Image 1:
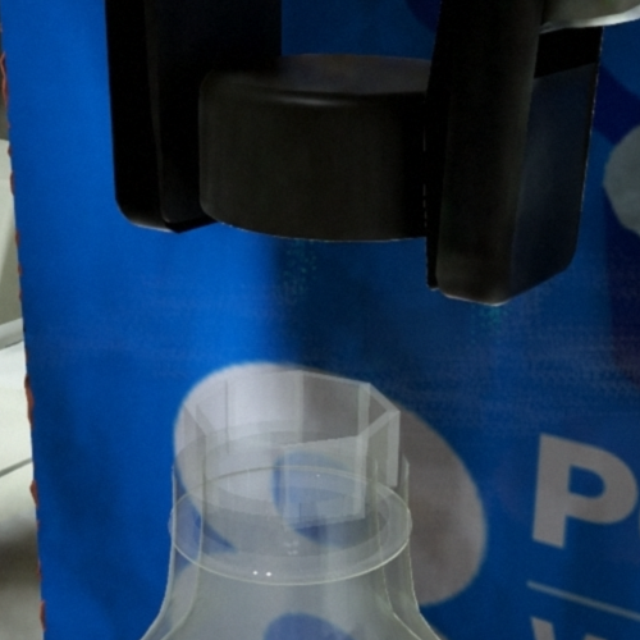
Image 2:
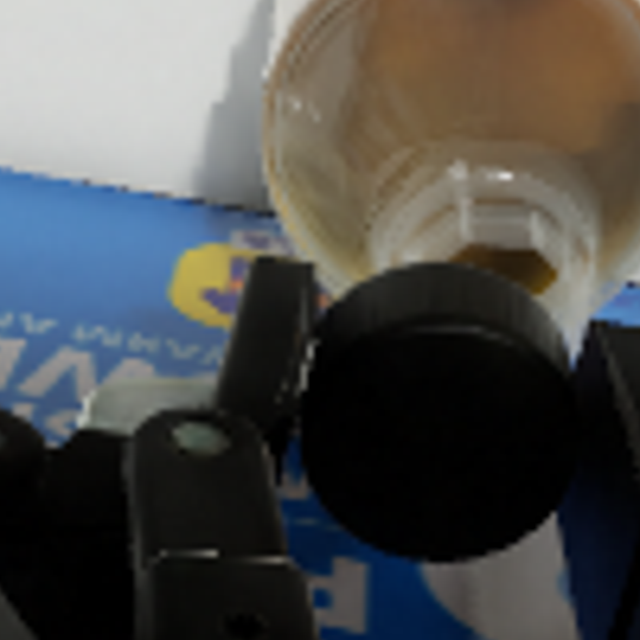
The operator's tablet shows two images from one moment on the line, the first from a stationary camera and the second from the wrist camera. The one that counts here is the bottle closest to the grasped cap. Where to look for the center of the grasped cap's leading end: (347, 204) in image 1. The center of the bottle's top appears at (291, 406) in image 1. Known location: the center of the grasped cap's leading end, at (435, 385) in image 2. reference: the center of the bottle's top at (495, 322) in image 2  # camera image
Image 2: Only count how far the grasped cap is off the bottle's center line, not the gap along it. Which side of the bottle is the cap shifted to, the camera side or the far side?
The camera side, 5 mm.
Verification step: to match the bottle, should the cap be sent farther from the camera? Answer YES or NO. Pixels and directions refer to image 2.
YES
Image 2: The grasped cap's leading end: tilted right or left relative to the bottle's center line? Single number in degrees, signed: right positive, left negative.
-1
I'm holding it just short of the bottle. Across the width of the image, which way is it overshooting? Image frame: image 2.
To the left.
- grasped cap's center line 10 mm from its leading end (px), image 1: (348, 106)
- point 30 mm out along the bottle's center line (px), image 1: (295, 145)
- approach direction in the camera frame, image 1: [-0.05, 0.92, 0.38]
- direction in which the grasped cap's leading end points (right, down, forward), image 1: [-0.03, 0.92, 0.38]
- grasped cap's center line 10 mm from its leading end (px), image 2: (439, 431)
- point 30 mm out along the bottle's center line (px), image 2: (508, 444)
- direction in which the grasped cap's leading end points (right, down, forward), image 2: [0.04, -0.33, 0.94]
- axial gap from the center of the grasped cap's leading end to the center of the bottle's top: 26 mm
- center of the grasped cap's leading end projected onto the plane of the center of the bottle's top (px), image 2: (431, 287)
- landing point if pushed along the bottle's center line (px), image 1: (341, 431)
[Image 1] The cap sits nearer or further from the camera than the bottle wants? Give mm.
Nearer, 7 mm.
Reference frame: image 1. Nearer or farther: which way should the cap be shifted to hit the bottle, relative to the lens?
Farther
